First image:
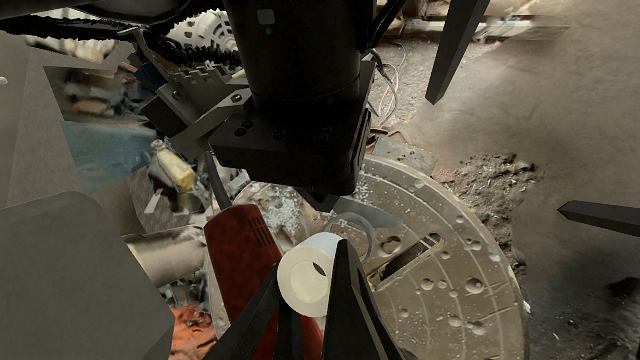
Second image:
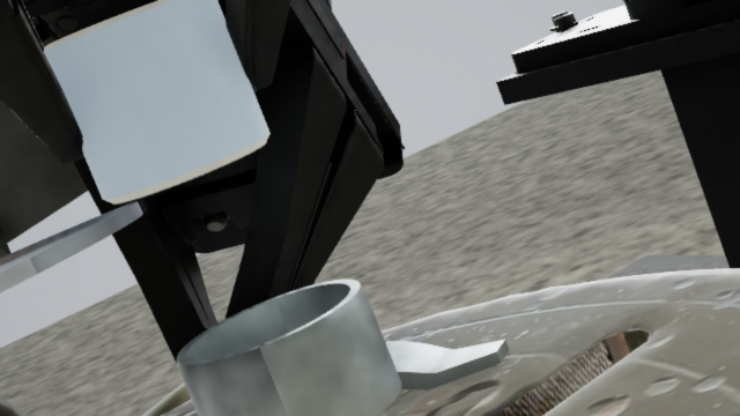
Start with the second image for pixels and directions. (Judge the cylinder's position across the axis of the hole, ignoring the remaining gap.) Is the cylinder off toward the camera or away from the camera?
toward the camera
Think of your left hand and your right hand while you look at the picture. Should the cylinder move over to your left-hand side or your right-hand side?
It should move over to the right-hand side.
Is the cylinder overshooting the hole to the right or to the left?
left
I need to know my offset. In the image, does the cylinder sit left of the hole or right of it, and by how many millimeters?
Left of it, 3.2 mm
